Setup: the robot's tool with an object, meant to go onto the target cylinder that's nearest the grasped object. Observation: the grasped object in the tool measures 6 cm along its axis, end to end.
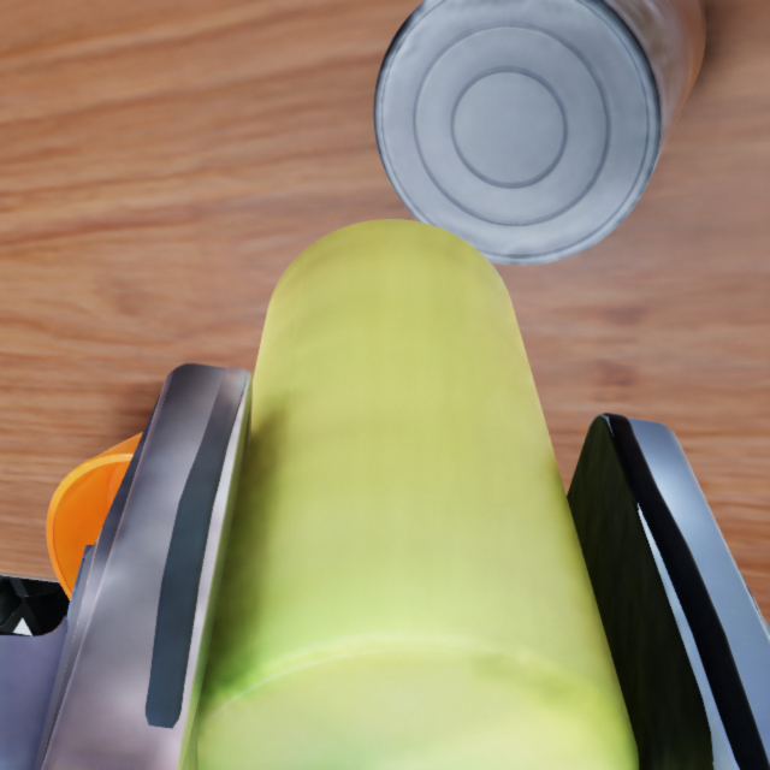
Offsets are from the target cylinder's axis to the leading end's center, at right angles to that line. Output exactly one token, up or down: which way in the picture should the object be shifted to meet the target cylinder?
up
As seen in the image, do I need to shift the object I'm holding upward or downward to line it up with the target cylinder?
upward
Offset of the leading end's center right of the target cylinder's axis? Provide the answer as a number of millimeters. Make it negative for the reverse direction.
-2.1
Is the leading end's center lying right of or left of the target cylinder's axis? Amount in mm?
left, 2.1 mm
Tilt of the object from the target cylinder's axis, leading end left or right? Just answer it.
left
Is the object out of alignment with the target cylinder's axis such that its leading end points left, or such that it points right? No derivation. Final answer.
left
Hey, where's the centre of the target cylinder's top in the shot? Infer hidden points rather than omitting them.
x=507, y=130
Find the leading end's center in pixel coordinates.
x=390, y=332
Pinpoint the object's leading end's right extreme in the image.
x=513, y=332
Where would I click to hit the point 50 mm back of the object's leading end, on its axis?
x=402, y=669
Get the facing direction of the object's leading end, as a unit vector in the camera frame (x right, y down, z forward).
[-0.01, -0.54, 0.84]
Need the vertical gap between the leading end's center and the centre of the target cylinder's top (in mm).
40.7 mm
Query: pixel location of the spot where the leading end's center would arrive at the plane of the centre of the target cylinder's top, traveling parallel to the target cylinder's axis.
x=488, y=212
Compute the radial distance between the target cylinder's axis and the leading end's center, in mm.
13.2 mm
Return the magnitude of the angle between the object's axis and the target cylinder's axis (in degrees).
23 deg
